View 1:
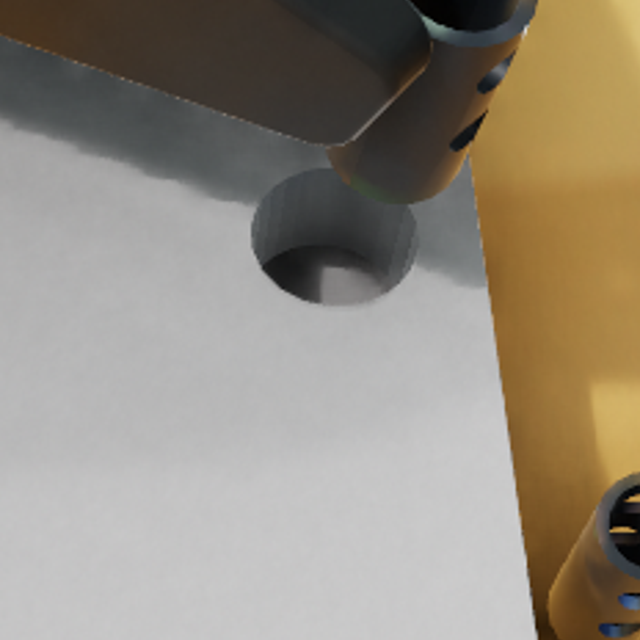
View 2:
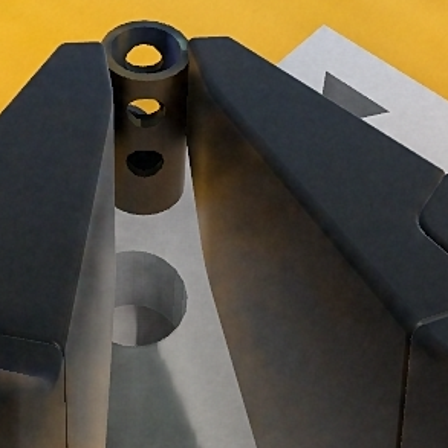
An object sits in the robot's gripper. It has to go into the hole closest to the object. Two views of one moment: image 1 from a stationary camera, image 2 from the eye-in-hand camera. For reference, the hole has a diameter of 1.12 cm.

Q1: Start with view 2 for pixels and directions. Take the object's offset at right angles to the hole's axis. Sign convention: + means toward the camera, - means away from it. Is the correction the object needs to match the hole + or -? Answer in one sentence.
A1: The correction is +.

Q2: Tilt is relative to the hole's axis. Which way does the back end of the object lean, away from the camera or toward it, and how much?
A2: Away from the camera, 5.5 degrees.

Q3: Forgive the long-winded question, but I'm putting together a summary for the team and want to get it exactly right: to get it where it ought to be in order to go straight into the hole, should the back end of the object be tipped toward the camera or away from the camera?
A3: Toward
